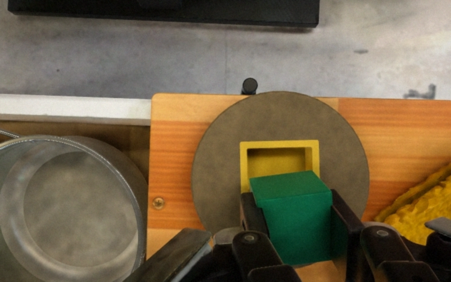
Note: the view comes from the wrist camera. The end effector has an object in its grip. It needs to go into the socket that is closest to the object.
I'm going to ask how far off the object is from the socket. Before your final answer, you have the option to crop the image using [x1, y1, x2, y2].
[170, 92, 360, 282]
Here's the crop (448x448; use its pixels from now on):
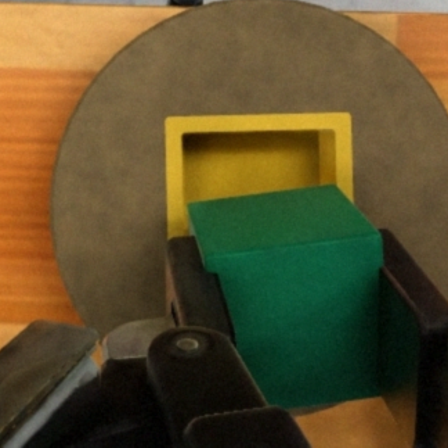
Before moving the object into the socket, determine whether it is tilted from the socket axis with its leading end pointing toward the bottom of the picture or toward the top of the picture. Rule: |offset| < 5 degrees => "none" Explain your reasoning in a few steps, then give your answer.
Leading end at x=267, y=263
20 mm back along its center line: x=289, y=305
If it were straight, that would be at x=283, y=279
The difference has a component of 26.1 px toward the bottom of the picture
At about 5.77 px/mm, that's 26.1 / 5.77 = 4.5 mm
Its rear end leans asin(4.5 / 20) = 13° that way, so its leading end points toward the top of the picture
Answer: up
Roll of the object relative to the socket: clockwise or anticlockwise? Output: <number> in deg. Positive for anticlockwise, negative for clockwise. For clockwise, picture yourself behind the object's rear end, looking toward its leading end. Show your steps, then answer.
Across its leading end, its midline runs from x=193, y=273 to x=341, y=253
Matched to the socket, that would run from x=193, y=265 to x=341, y=260
So it's rolled about 6° anticlockwise
Answer: +6
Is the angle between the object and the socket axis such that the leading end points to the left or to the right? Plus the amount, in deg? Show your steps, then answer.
Leading end at x=267, y=263
20 mm back along its center line: x=289, y=305
If it were straight, that would be at x=283, y=279
The difference has a component of 5.6 px to the right
At about 5.74 px/mm, that's 5.6 / 5.74 = 1.0 mm
Its rear end leans asin(1.0 / 20) = 3° that way, so its leading end points to the left
Answer: 3 degrees left
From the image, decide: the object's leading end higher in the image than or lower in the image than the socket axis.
lower
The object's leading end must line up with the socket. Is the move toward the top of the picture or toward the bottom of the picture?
up
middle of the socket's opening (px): x=260, y=207
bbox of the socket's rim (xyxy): [181, 128, 339, 287]
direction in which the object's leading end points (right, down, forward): [-0.04, -0.21, 0.98]
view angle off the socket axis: 9 degrees
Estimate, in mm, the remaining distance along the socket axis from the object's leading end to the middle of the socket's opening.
Hard to tell when looking along the axis: about 0 to 14 mm. A look from the side would help.
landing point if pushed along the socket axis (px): x=260, y=256
